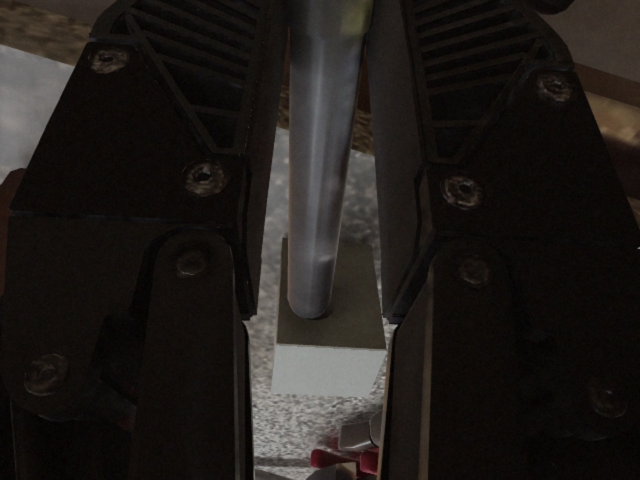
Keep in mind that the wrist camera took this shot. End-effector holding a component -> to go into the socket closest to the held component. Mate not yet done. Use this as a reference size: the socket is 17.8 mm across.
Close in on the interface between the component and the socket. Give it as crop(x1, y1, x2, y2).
crop(220, 170, 420, 370)
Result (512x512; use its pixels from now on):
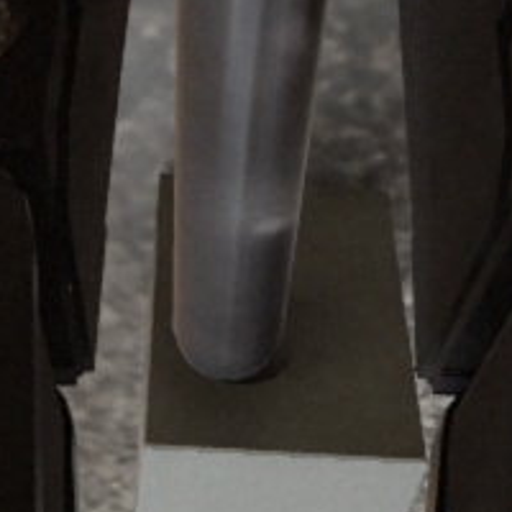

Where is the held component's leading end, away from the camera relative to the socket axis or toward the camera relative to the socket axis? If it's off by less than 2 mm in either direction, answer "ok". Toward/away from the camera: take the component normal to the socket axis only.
Toward

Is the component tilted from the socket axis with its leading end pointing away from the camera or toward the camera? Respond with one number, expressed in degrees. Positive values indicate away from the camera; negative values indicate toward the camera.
1

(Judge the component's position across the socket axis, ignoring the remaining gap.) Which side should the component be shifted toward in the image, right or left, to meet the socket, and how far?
Right, 2 mm

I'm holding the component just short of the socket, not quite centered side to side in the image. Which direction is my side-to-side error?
Leftward.

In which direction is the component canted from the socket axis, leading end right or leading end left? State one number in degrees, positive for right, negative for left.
4

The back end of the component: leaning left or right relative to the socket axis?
Left

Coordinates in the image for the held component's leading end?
[227, 341]

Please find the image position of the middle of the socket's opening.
[239, 336]

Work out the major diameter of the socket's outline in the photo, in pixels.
117 px

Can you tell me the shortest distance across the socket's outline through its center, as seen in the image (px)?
91 px

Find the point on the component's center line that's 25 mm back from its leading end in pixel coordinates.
[235, 222]

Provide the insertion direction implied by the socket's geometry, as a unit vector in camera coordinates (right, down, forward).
[-0.13, 0.72, 0.68]

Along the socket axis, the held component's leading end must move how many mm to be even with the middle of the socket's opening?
7 mm

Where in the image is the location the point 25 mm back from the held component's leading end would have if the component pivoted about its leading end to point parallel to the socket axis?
[248, 221]

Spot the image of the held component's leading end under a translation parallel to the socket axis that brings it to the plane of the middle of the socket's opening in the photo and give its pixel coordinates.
[222, 368]
